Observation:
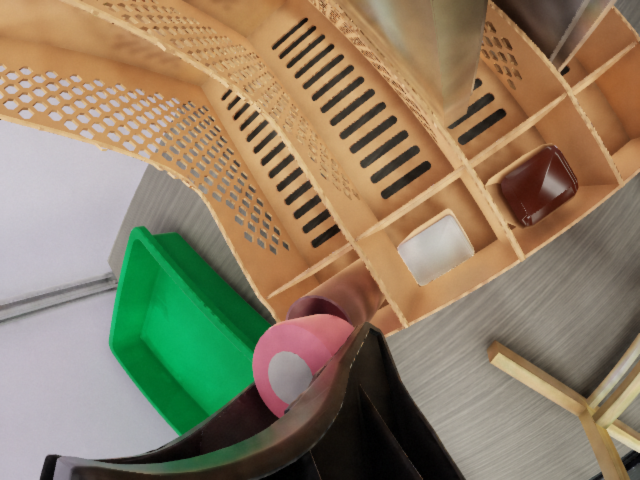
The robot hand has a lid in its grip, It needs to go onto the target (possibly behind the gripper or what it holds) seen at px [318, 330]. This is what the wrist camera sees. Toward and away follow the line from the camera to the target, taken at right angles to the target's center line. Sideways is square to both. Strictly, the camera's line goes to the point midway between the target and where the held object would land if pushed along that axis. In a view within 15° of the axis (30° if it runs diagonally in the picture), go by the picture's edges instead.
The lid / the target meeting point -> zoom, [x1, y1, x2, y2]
[240, 210, 510, 480]
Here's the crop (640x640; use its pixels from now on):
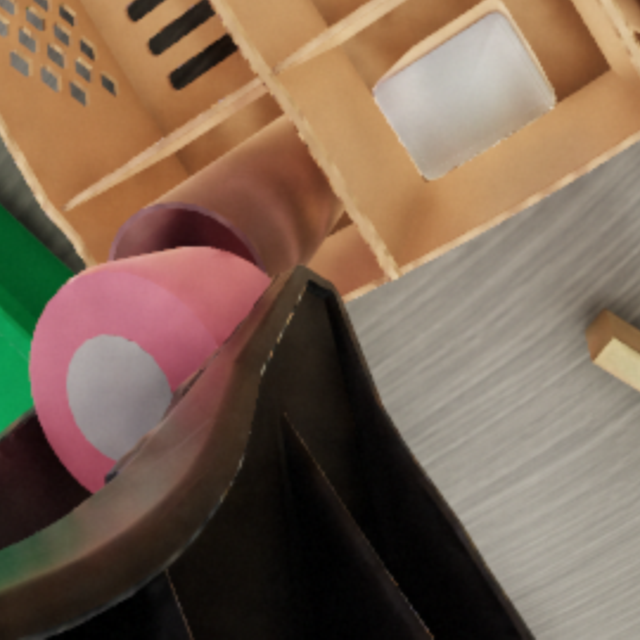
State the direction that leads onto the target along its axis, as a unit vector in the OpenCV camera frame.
[0.40, -0.13, 0.91]
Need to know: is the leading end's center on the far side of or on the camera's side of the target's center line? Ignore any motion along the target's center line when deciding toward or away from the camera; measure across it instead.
camera's side
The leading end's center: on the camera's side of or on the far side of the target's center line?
camera's side
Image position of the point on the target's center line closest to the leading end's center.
[117, 350]
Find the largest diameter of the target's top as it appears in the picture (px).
177 px
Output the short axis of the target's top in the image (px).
147 px
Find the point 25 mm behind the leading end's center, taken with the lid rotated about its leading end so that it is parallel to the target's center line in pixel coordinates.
[142, 436]
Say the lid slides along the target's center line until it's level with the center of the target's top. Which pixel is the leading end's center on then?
[259, 293]
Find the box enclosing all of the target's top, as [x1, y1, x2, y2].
[107, 201, 270, 363]
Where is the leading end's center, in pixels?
[203, 363]
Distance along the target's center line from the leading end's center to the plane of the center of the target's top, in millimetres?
32.8 mm
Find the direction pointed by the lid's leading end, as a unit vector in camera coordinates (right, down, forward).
[0.55, 0.08, 0.83]
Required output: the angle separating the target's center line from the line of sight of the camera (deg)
34 degrees
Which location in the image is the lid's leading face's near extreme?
[279, 287]
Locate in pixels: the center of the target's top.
[185, 286]
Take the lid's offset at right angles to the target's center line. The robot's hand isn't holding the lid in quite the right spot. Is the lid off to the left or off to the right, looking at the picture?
It's off to the right.
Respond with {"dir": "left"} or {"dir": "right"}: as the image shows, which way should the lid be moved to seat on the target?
{"dir": "left"}
